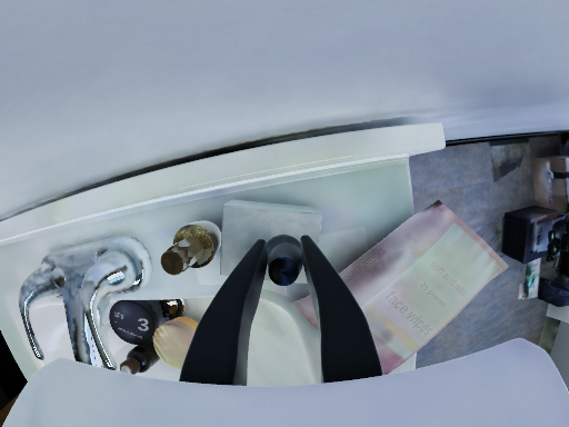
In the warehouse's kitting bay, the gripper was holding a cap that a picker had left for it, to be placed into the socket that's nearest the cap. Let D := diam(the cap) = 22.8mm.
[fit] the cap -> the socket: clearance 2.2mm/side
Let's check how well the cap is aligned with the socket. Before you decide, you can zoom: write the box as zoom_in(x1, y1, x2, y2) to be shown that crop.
zoom_in(230, 190, 350, 310)
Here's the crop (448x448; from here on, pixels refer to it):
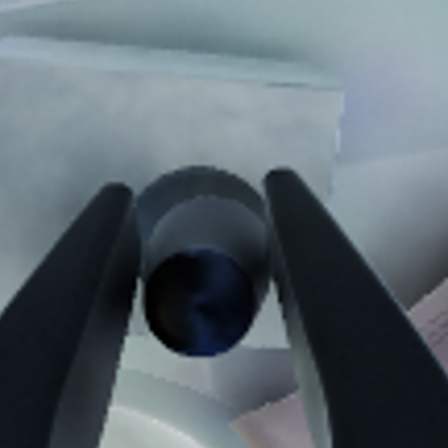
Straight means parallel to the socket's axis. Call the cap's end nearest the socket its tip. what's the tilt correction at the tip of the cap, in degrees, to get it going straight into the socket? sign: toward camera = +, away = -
+8°
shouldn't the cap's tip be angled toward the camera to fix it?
yes
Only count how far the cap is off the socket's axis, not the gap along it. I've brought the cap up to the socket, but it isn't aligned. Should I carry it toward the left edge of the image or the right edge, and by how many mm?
The left edge, 2.2 mm
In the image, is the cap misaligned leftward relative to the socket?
No
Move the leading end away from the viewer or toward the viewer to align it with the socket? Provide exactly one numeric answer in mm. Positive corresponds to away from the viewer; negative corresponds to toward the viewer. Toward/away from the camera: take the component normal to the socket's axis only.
-1.9
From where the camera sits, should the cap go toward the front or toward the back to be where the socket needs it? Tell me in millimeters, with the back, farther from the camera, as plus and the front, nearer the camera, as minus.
-1.9 mm
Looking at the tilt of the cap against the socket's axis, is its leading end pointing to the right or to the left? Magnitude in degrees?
2° right
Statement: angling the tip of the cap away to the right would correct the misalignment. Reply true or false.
false
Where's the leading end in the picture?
(211, 259)
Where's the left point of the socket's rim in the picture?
(125, 233)
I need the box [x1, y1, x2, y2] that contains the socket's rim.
[125, 166, 274, 308]
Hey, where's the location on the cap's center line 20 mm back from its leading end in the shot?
(204, 282)
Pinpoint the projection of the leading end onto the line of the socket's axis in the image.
(199, 248)
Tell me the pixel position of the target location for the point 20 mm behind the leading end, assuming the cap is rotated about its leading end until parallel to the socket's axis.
(209, 299)
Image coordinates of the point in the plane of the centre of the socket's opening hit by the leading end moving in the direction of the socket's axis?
(211, 249)
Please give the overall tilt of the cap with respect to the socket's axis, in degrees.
8
